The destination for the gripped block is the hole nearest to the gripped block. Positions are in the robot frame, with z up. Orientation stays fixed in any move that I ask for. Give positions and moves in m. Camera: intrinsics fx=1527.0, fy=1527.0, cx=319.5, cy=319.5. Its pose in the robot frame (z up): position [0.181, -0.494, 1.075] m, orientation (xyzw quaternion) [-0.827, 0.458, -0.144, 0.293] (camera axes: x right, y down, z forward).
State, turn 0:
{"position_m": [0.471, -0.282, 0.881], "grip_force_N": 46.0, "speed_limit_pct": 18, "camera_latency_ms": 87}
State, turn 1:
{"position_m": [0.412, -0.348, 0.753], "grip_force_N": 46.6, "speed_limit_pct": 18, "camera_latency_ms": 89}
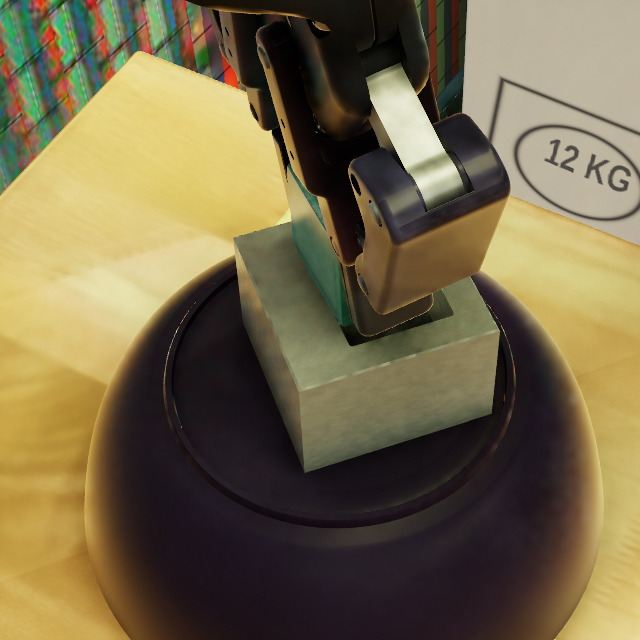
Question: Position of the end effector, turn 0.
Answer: [0.471, -0.282, 0.881]
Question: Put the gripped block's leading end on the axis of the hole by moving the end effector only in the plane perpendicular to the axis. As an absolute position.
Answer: [0.415, -0.353, 0.753]
